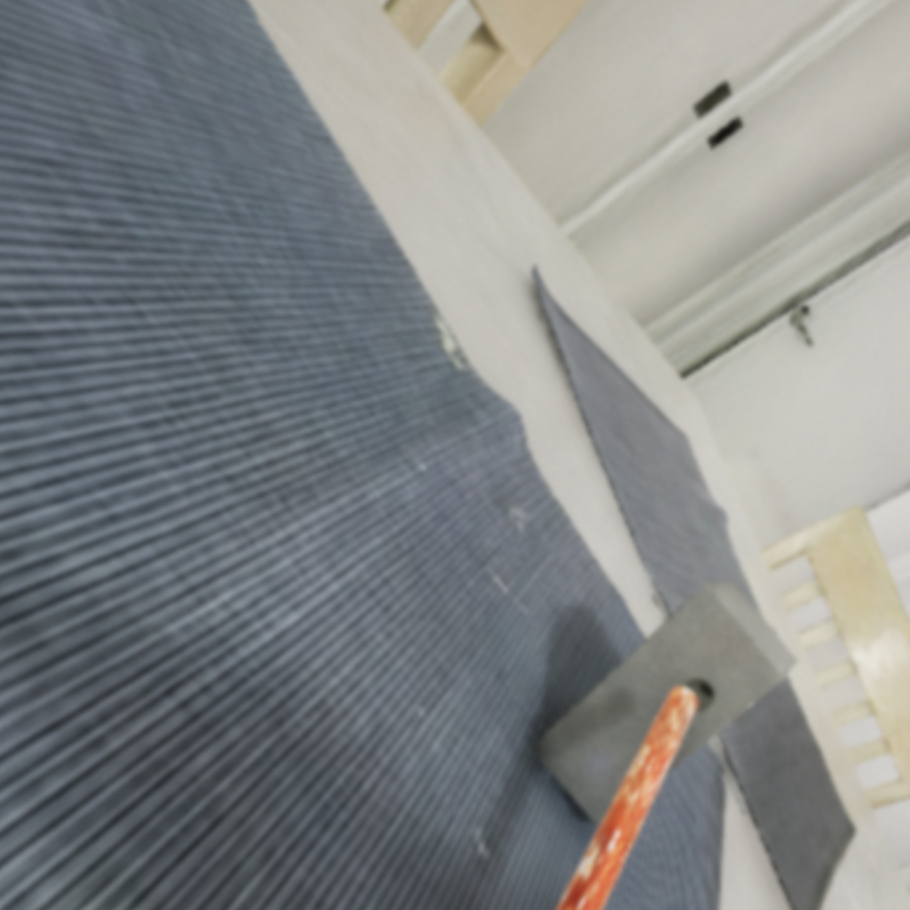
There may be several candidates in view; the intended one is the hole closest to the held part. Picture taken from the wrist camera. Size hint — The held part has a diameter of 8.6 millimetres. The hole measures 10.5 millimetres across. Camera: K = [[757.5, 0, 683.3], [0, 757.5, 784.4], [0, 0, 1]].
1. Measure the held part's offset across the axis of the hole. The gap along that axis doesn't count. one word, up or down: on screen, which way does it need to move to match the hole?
down
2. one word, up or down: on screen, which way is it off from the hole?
up
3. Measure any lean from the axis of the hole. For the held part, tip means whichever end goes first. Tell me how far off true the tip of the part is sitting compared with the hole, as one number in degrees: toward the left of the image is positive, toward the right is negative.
-4°
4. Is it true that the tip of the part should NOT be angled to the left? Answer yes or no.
no
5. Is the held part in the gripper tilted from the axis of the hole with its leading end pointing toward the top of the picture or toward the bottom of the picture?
up
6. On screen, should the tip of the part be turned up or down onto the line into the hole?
down
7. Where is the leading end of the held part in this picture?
(683, 698)
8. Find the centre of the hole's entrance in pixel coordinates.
(697, 695)
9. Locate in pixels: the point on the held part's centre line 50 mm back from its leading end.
(622, 821)
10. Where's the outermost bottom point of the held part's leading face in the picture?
(685, 711)
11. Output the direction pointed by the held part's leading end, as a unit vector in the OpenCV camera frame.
[0.28, -0.65, 0.70]
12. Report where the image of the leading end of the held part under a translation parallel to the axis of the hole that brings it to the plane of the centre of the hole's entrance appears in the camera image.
(701, 686)
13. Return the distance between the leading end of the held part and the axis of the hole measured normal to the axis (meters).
0.003 m
